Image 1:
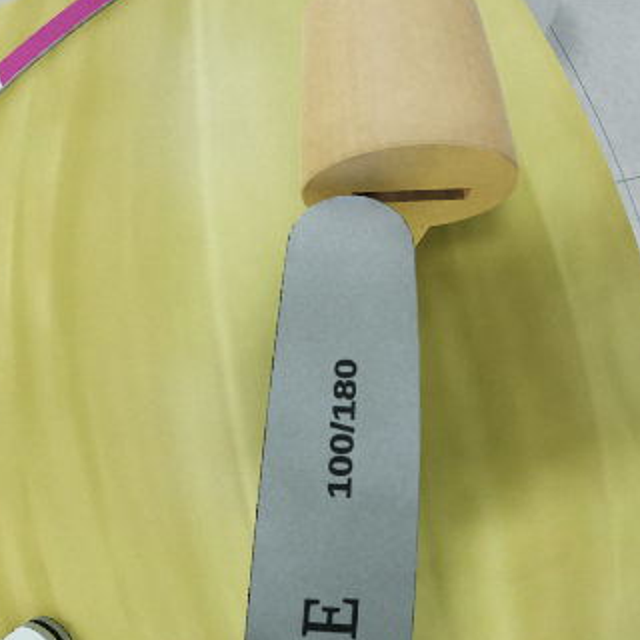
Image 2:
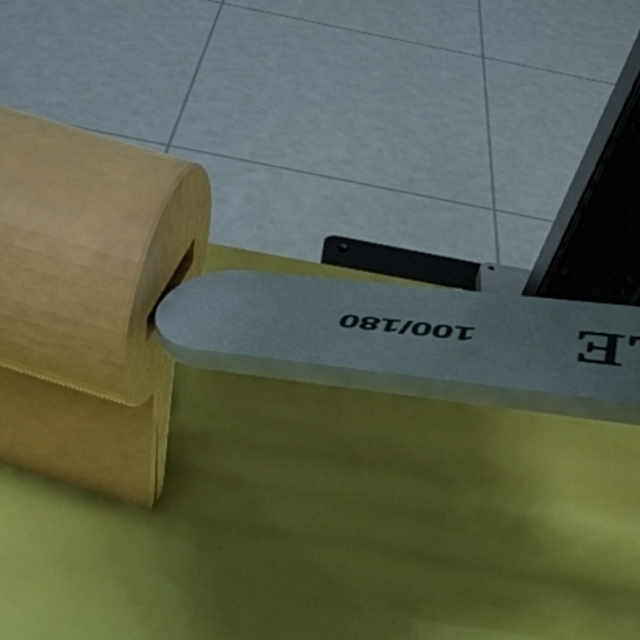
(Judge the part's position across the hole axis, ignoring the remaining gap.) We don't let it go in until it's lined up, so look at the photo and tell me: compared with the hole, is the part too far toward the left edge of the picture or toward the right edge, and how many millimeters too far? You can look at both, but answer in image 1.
Toward the left edge, 10.2 mm

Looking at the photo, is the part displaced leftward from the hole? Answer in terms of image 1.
Yes

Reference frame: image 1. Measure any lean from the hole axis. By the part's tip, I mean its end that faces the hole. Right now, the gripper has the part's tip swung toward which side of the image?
Right

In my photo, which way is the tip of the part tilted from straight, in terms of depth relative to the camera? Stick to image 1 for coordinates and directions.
Away from the camera

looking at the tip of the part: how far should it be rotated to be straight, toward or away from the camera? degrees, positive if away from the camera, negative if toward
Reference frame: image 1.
-16.5°

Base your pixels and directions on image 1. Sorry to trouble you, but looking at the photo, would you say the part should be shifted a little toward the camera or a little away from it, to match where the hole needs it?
away
